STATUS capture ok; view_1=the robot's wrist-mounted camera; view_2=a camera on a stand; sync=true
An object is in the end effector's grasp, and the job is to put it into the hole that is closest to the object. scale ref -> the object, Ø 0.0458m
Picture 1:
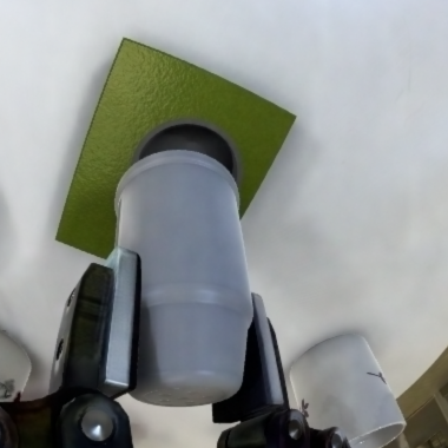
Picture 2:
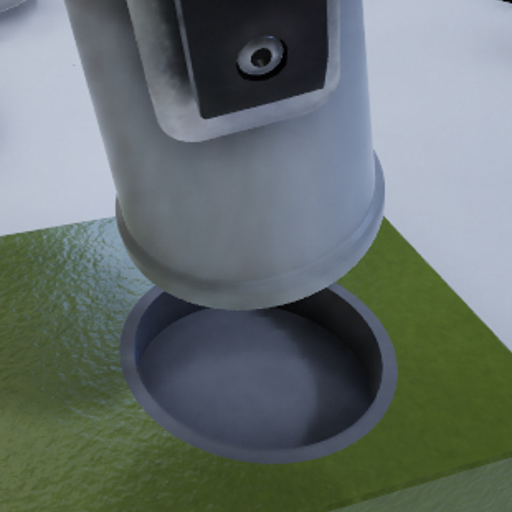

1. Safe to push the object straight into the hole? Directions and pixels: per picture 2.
Not yet. Tilt the object's tail end 10 degrees right and 13 degrees away from the camera, pivoting on its leading end. Move the object 3.8 mm right and 3.5 mm toward the camera. Then guide it straight in.
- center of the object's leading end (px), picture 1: (176, 200)
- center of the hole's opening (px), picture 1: (187, 174)
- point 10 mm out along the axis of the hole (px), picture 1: (188, 181)
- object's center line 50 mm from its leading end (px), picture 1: (181, 322)
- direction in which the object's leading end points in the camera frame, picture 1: [0.01, -0.66, 0.75]
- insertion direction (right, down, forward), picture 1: [0.04, -0.42, 0.90]
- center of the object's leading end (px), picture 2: (248, 204)
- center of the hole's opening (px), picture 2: (256, 345)
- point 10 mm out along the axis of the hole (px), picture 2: (260, 306)
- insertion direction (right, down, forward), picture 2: [-0.01, 0.84, 0.54]
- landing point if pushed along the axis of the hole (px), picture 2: (238, 330)
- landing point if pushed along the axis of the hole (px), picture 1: (176, 173)
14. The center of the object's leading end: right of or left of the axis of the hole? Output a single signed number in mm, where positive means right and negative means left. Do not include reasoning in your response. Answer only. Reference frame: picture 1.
-5.1
